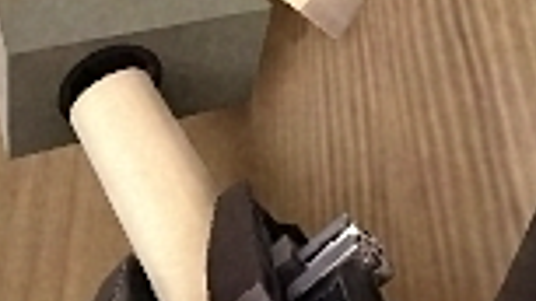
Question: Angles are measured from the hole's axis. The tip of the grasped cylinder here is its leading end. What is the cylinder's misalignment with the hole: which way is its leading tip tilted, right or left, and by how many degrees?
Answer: Left, 5 degrees

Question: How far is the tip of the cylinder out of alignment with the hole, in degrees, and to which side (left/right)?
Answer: 5 degrees, left

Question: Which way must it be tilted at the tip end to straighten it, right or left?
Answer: right

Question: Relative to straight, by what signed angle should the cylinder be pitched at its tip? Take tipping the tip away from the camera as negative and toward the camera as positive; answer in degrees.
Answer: -15°

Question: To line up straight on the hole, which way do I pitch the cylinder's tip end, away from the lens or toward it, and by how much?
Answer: Away from the lens, 15°

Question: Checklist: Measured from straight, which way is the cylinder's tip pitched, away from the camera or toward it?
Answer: The tip is pitched 15° toward the camera.

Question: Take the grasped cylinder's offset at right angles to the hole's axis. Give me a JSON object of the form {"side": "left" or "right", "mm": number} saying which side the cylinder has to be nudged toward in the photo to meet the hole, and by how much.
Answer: {"side": "right", "mm": 2.0}

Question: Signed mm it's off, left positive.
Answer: 2.0 mm

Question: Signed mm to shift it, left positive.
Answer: -2.0 mm
